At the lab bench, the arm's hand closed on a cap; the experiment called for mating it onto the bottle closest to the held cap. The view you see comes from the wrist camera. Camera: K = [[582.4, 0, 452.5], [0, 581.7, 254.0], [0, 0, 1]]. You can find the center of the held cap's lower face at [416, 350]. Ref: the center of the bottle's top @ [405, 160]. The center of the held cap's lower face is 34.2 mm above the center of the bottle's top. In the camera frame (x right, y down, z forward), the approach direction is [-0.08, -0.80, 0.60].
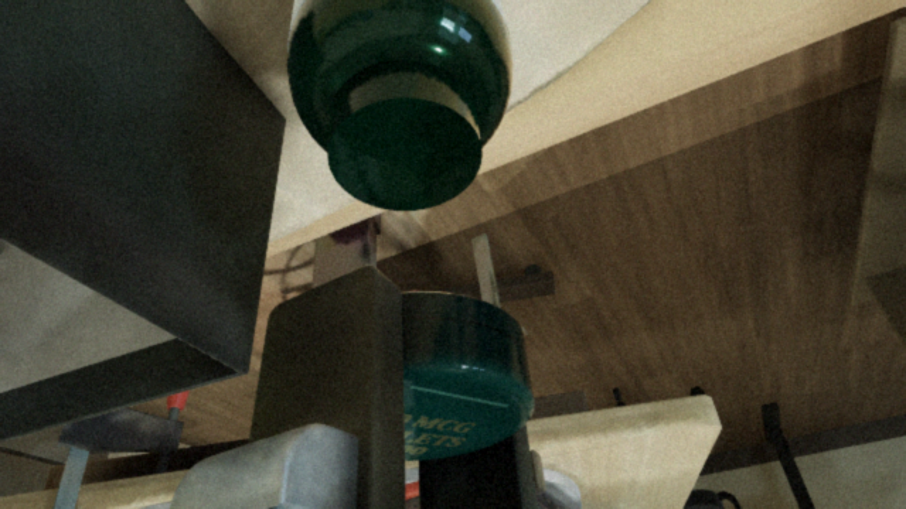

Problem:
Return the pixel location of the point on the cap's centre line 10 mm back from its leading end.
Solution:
[418, 401]

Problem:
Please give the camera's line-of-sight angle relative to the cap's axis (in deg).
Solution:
62 degrees

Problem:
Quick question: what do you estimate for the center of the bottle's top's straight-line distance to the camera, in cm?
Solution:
11.7 cm

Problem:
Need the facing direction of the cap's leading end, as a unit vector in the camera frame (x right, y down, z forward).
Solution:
[-0.08, -0.79, 0.61]

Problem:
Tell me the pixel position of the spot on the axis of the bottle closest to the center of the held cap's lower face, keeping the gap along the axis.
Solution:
[411, 307]

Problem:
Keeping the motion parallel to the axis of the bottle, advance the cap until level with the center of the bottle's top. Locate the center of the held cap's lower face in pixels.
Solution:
[409, 210]

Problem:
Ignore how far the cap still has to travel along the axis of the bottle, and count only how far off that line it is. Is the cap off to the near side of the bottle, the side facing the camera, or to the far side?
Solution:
far

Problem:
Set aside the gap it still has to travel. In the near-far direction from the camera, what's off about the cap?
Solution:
It's too far from the camera.
